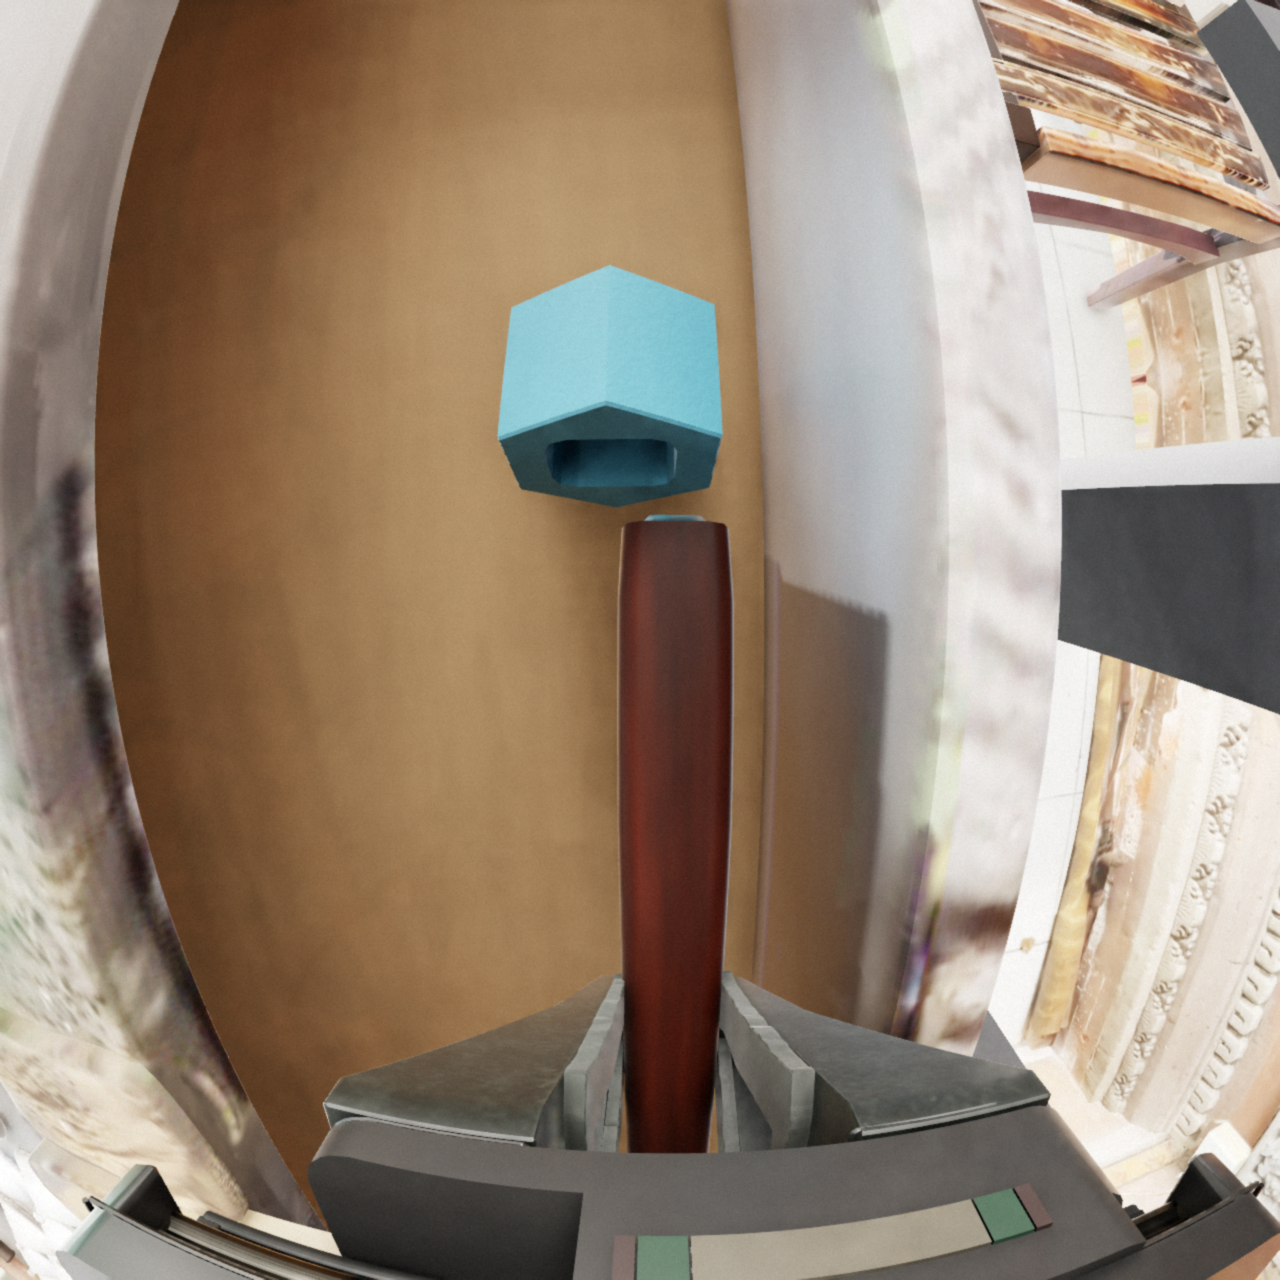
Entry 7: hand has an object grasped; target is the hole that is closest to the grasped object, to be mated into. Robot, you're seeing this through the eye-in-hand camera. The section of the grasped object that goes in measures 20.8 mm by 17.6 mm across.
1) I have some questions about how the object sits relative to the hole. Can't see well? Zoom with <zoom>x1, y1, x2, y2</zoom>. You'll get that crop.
<zoom>280, 310, 860, 890</zoom>
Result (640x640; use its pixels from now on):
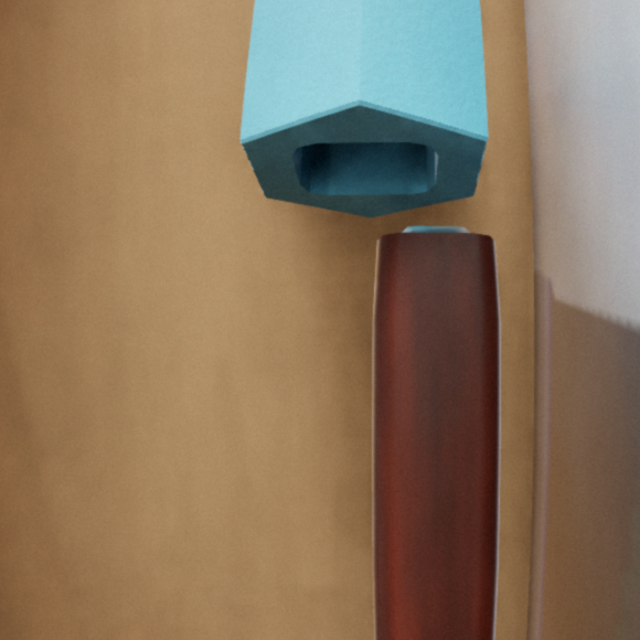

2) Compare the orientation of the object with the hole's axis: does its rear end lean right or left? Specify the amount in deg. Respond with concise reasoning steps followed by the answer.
Leading end at [435, 233]
50 mm back along its center line: [434, 523]
If it were straight, that would be at [437, 523]
The difference has a component of 3.0 px left
At about 6.06 px/mm, that's 3.0 / 6.06 = 0.5 mm
Its rear end leans asin(0.5 / 50) = 1° that way, so its leading end points right
=> 1° left

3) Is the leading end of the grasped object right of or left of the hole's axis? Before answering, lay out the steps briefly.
Leading end at [435, 233], hole at [366, 170]
Gap along the axis ≈ 8.4 mm
Pushed straight in, it lands at [434, 190]
Its miss has a component of 68.5 px right
Scale that way ≈ 5.74 px/mm
Offset = 68.5 / 5.74 = 11.9 mm
=> Right

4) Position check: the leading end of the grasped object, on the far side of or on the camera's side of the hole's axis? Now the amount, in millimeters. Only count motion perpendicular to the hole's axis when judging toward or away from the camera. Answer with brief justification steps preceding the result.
Leading end at [435, 233], hole at [366, 170]
Gap along the axis ≈ 8.4 mm
Pushed straight in, it lands at [434, 190]
Its miss has a component of 19.9 px away from the camera
Scale that way ≈ 2.36 px/mm
Offset = 19.9 / 2.36 = 8.4 mm
=> 8.4 mm to the far side

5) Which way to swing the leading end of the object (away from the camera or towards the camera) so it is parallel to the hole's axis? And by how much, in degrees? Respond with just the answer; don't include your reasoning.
0°
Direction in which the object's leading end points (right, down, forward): [0.01, -0.98, 0.18]
